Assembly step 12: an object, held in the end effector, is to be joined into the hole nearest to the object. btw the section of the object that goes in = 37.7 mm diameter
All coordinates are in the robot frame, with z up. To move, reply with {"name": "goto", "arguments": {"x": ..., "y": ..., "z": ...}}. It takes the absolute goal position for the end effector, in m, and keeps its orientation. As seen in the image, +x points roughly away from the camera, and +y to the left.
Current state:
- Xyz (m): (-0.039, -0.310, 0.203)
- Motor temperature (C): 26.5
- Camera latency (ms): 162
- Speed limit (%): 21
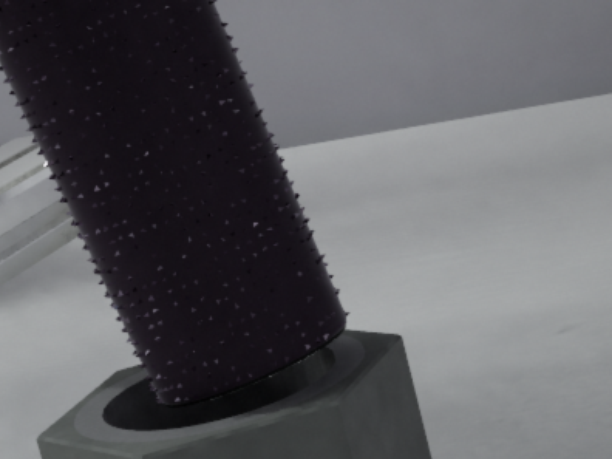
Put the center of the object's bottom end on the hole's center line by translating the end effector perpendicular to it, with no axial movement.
{"name": "goto", "arguments": {"x": -0.033, "y": -0.303, "z": 0.203}}
